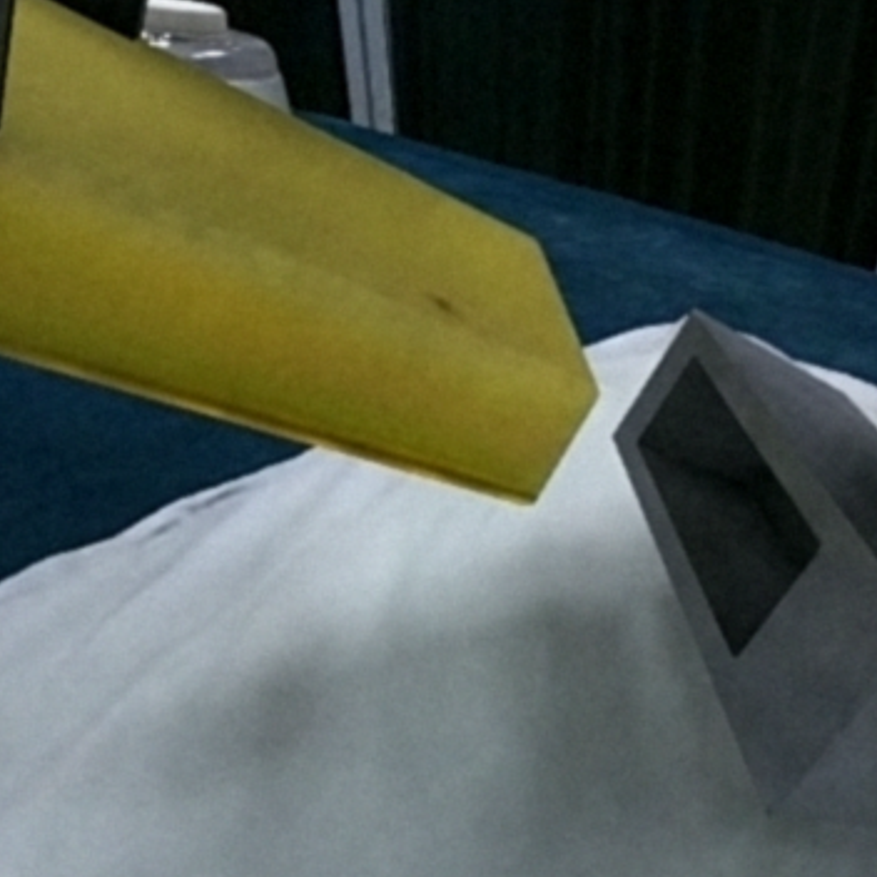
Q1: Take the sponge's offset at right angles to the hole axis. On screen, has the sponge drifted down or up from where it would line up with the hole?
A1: Up
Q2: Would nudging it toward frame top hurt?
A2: Yes
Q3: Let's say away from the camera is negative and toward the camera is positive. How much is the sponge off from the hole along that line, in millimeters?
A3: -21 mm
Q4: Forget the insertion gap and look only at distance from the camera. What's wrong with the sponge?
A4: Too far from the camera.
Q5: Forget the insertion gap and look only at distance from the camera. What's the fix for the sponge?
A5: Move it toward the camera.
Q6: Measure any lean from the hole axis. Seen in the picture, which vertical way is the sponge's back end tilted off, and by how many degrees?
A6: Down, 2°
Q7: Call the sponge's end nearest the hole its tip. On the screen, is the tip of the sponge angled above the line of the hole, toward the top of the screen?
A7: Yes
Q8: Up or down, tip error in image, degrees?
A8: Up 2°
